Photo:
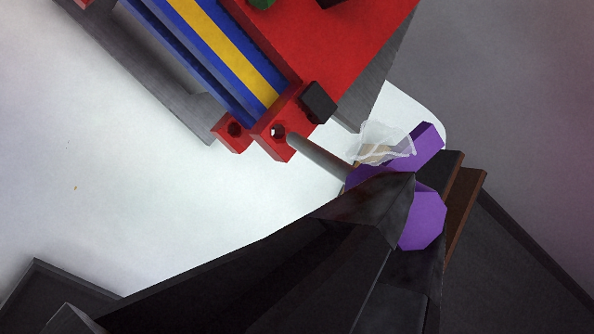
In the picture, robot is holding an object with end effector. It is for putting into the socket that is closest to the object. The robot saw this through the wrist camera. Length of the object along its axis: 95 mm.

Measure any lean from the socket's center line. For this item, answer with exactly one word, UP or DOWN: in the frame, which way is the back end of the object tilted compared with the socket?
DOWN
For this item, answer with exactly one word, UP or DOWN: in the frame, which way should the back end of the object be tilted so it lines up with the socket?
UP
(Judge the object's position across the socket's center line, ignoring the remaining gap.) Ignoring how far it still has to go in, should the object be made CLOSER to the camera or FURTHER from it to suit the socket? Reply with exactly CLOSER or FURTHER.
FURTHER
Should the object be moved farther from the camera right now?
Yes
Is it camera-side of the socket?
Yes.
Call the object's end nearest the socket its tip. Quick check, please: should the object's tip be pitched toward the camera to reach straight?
Yes
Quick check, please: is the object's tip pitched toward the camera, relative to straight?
No
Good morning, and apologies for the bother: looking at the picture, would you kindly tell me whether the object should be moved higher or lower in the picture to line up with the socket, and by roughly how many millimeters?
Higher, by 1.7 mm
